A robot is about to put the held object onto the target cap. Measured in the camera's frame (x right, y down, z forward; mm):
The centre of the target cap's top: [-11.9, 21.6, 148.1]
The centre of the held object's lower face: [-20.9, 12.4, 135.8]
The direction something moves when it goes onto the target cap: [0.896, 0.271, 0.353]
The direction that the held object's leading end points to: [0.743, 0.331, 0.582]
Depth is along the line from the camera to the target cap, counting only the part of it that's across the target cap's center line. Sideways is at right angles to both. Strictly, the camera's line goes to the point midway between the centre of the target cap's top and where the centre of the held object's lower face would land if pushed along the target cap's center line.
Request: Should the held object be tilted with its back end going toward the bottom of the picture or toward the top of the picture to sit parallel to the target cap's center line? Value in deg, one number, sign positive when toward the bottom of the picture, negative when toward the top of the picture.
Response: 3
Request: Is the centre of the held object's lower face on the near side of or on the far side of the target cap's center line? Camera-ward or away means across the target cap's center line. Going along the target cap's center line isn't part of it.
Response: near side
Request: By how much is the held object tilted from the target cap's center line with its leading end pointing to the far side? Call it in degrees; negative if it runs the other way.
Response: 16
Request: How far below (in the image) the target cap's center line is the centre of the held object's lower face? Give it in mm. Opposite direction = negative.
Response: -5.1
